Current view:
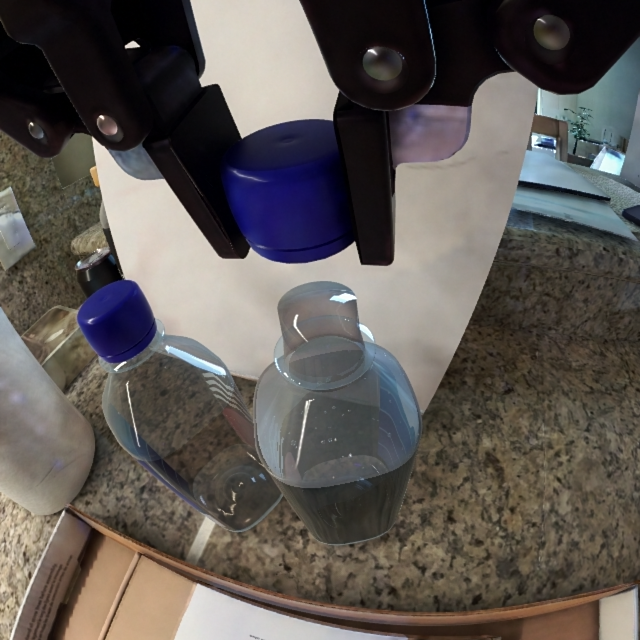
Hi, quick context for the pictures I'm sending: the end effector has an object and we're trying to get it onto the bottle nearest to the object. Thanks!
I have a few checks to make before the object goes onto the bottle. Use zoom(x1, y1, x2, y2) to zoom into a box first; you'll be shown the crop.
zoom(140, 90, 440, 390)
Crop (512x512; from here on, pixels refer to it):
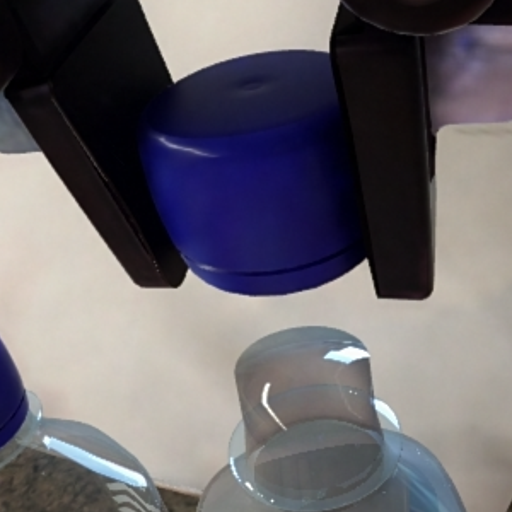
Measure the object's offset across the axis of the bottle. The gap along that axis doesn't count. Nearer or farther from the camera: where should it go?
farther
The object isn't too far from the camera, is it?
No, it isn't.
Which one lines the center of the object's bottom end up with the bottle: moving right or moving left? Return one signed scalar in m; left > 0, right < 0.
0.000
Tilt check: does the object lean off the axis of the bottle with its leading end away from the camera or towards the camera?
Away
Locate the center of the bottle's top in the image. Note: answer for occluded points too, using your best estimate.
[301, 361]
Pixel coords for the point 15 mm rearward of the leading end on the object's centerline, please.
[262, 134]
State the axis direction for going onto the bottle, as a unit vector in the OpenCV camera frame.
[0.12, 0.77, 0.63]
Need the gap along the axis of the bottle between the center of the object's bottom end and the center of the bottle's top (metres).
0.025
